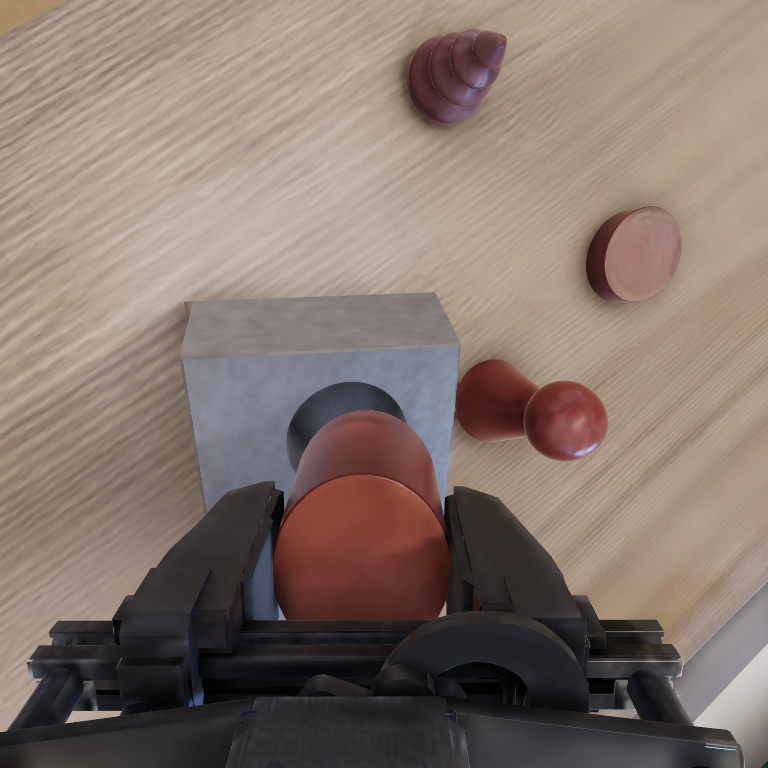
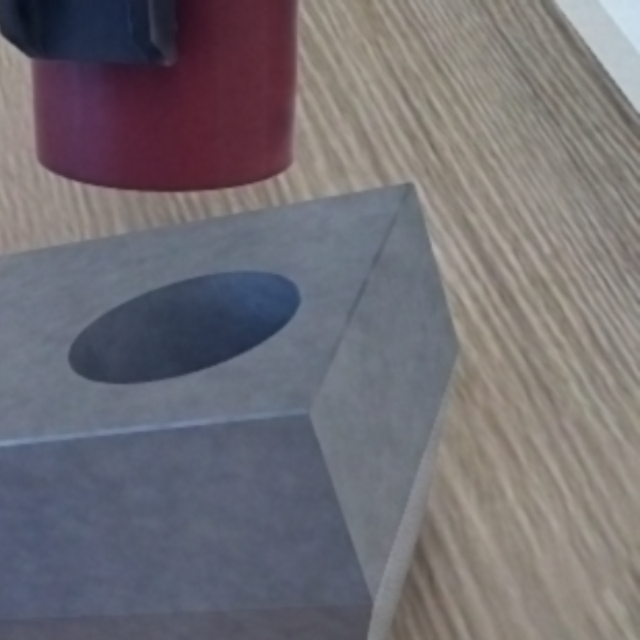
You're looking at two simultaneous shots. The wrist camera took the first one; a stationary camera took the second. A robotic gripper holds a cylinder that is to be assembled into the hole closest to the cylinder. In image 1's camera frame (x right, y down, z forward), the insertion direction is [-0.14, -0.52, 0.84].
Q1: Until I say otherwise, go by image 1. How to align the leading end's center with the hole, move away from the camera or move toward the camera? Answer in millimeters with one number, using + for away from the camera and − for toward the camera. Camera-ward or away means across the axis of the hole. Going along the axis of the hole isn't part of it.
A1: 8
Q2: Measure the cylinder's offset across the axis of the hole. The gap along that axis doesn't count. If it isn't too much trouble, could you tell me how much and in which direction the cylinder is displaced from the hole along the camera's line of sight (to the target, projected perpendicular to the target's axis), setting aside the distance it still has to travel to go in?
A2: 8 mm toward the camera
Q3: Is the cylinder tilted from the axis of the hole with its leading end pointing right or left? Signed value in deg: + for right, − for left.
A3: 5
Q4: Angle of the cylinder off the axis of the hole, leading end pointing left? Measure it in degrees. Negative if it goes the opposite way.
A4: -5
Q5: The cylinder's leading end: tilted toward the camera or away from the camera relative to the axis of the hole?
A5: Away
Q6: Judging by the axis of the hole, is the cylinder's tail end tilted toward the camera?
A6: Yes
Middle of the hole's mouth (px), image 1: (347, 442)
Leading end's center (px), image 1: (366, 487)
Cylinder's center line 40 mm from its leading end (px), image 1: (364, 570)
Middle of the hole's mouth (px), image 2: (181, 325)
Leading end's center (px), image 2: (163, 158)
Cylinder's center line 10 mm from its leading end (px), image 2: (162, 96)
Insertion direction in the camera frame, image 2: [0.34, 0.83, 0.44]
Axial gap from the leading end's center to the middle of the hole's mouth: 31 mm
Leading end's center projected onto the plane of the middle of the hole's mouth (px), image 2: (223, 324)
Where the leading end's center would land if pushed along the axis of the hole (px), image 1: (354, 418)
